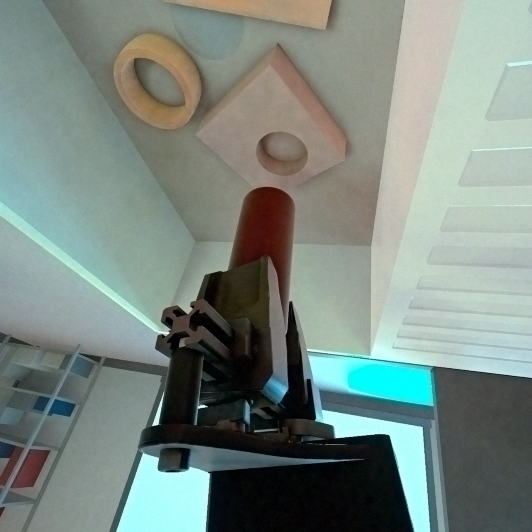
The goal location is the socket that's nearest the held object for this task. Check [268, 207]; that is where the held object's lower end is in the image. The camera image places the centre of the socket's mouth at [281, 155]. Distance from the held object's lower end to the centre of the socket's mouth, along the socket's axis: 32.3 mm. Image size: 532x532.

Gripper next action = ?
Swing the held object's tail end 4 deg to the left and 6 deg away from the viewer, pivoting on its leading end. Move the held object 7 mm toward the viewer. Then slide it straight in.
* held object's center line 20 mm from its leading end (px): [264, 236]
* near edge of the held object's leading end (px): [273, 186]
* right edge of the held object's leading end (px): [294, 212]
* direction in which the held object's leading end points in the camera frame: [0.11, -0.80, 0.59]
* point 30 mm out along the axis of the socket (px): [272, 194]
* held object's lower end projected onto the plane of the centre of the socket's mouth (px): [279, 165]
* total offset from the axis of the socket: 7 mm
